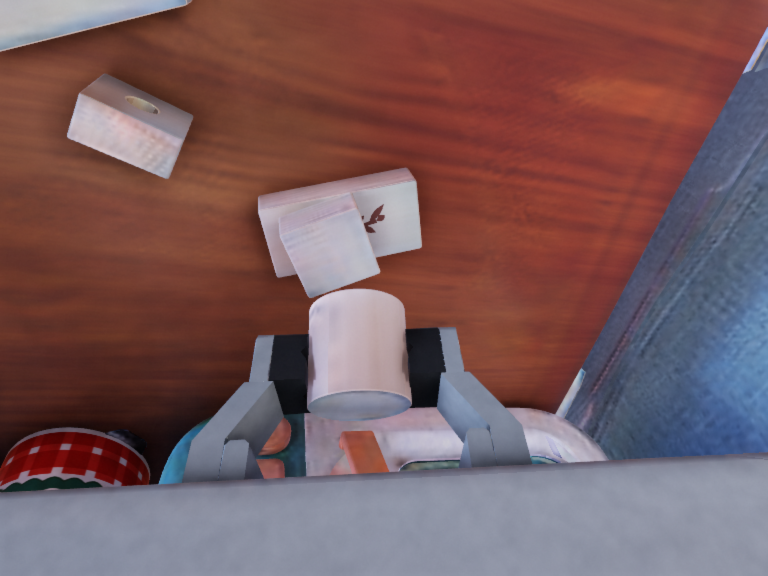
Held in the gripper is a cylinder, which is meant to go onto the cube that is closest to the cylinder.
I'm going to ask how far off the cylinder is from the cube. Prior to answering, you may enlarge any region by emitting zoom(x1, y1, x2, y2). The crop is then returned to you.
zoom(200, 110, 500, 410)
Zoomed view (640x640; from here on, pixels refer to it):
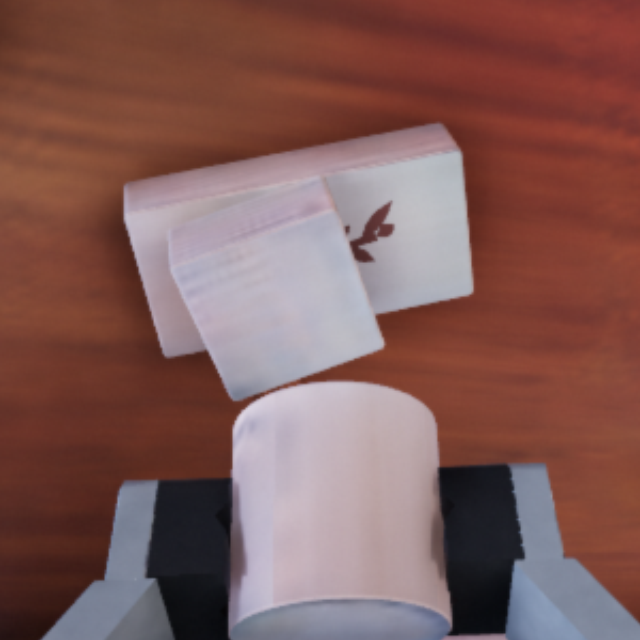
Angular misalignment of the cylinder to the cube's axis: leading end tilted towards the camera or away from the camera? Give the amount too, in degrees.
towards, 25°
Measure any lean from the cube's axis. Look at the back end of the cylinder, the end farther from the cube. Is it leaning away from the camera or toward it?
Away
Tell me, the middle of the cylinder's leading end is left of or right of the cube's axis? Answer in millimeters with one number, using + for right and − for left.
3
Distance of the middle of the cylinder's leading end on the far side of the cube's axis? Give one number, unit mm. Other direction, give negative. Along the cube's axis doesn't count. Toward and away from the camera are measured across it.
-1
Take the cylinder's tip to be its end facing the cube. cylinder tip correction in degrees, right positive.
-12
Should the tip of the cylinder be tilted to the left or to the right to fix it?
The tip should be tilted to the left.
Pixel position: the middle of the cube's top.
(282, 310)
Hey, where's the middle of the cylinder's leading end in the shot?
(335, 430)
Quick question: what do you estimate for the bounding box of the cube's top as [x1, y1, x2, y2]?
[167, 206, 387, 405]
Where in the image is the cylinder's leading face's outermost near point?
(313, 381)
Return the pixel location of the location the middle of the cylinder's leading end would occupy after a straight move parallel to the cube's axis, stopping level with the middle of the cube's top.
(300, 300)
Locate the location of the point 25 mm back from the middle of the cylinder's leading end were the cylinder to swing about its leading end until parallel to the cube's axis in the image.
(366, 547)
